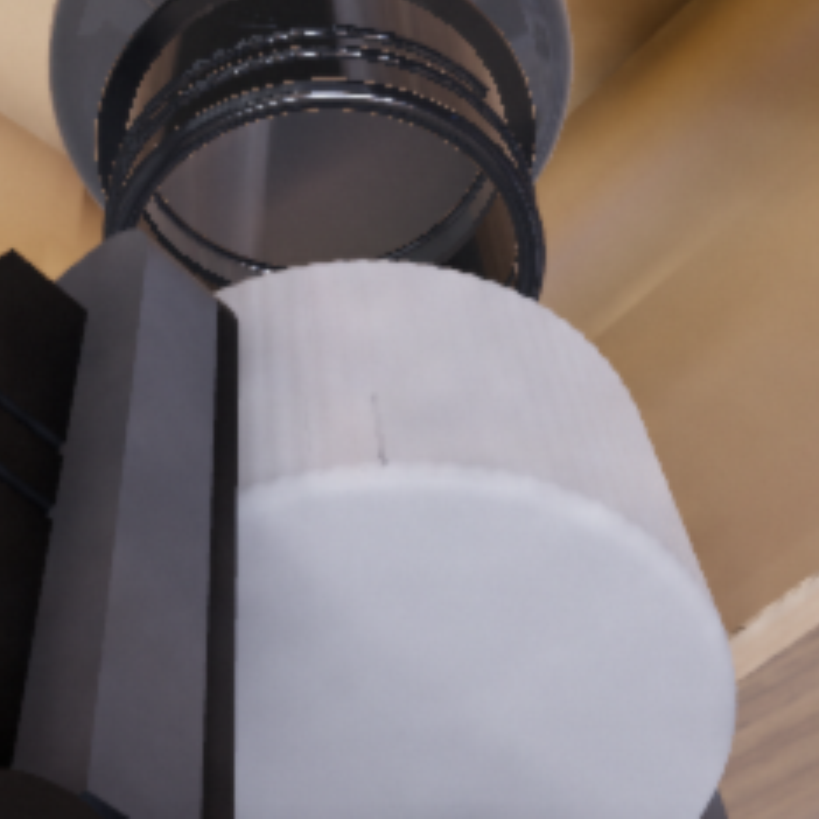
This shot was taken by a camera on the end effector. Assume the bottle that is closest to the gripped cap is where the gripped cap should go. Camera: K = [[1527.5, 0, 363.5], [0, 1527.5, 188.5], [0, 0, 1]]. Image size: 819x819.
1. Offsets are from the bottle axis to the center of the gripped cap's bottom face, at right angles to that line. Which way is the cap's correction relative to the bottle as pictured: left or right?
Left
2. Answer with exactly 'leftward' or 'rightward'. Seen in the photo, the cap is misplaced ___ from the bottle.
rightward
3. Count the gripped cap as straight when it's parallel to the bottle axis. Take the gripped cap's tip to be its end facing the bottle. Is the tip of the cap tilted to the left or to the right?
The tip is tilted to the left.
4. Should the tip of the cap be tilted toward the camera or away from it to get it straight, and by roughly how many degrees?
Toward the camera, 5°
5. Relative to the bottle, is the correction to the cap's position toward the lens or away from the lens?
Toward the lens
